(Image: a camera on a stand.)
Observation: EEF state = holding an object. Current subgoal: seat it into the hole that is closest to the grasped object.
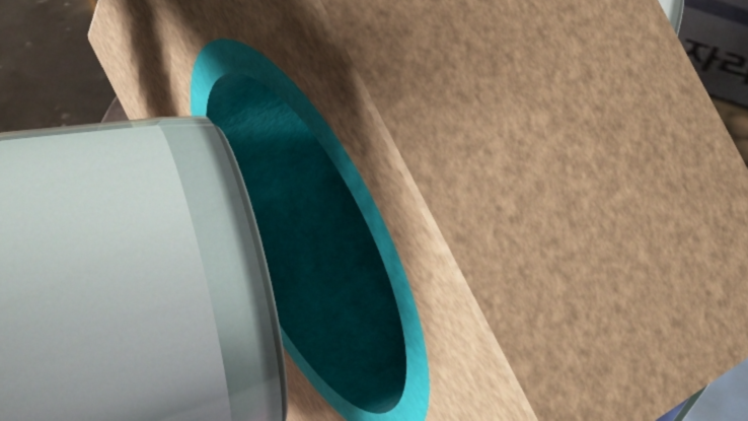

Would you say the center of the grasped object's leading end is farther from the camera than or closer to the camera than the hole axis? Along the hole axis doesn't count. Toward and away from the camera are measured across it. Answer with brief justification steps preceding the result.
Leading end at (245, 275), hole at (297, 247)
Gap along the axis ≈ 12.2 mm
Pushed straight in, it lands at (309, 243)
Its miss has a component of 12.5 px closer to the camera
Scale that way ≈ 2.0 px/mm
Offset = 12.5 / 2.0 = 6.2 mm
Final answer: closer

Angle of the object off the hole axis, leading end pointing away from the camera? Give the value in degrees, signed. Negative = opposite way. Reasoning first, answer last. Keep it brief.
If it were straight, the object would be seen about 74° from end-on
It's seen about 82° from end-on
Its tail end leans 82 - 74 = 8° farther from the camera, so its leading end points closer to the camera
Final answer: -8

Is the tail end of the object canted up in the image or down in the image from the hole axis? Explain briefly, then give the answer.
Leading end at (245, 275)
30 mm back along its center line: (56, 319)
If it were straight, that would be at (72, 360)
The difference has a component of 45.1 px up in the image
At about 6.57 px/mm, that's 45.1 / 6.57 = 6.9 mm
Its tail end leans asin(6.9 / 30) = 13° that way, so its leading end points down in the image
Final answer: up

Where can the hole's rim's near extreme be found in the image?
(362, 215)

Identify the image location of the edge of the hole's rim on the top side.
(215, 81)

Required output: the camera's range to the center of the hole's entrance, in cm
19.0 cm

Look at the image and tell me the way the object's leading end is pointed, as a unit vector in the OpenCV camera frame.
[0.94, -0.21, 0.27]
